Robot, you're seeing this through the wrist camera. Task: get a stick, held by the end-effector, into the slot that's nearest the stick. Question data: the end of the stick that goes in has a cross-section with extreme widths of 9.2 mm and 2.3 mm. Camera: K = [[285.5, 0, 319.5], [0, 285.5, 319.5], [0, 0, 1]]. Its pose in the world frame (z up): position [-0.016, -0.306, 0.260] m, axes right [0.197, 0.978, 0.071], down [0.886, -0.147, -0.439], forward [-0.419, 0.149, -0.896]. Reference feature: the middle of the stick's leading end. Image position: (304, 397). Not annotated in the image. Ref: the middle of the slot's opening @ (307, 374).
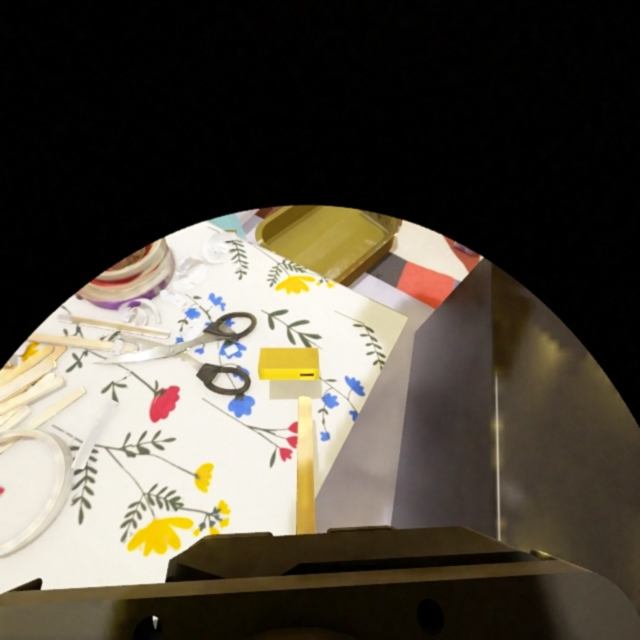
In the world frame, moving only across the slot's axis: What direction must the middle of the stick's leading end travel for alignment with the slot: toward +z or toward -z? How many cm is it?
+z, 0.26 cm
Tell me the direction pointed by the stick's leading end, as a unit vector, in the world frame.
[-0.85, 0.16, -0.50]
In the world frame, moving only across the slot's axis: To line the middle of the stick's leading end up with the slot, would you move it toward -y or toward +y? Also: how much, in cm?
+y, 0.22 cm
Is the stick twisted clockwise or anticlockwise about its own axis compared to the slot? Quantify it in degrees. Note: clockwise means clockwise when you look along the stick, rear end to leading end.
Hard to tell from this view: probably between 12° clockwise and 20° anticlockwise. I'd look again from closer, or from another side.
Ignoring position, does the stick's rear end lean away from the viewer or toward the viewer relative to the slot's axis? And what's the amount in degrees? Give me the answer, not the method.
Toward, 8°
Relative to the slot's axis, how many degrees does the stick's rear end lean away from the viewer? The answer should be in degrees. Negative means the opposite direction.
-8
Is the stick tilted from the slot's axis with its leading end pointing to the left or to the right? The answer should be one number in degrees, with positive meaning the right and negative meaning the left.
0
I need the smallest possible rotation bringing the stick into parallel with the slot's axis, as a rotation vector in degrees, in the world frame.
[1, 7, 1]
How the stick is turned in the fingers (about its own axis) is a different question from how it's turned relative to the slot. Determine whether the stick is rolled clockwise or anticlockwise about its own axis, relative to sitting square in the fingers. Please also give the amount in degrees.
Hard to tell from this view: somewhere between 33° clockwise and 2° clockwise. A closer look or another angle would help.
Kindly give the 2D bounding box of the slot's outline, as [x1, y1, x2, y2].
[300, 373, 314, 376]
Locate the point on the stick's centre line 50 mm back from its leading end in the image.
(305, 466)
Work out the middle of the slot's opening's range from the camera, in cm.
21.9 cm
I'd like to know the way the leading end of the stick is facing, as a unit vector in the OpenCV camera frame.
[-0.05, -0.56, 0.83]
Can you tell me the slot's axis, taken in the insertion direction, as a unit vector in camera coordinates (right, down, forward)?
[-0.06, -0.67, 0.74]
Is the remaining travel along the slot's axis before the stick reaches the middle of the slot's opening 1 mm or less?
No
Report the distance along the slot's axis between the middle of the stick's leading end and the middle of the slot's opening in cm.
1.78 cm
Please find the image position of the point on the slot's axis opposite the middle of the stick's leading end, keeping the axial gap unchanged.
(307, 395)
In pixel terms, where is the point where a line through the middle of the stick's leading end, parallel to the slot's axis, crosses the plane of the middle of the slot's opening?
(304, 377)
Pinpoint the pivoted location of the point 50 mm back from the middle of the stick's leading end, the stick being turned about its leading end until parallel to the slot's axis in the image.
(306, 472)
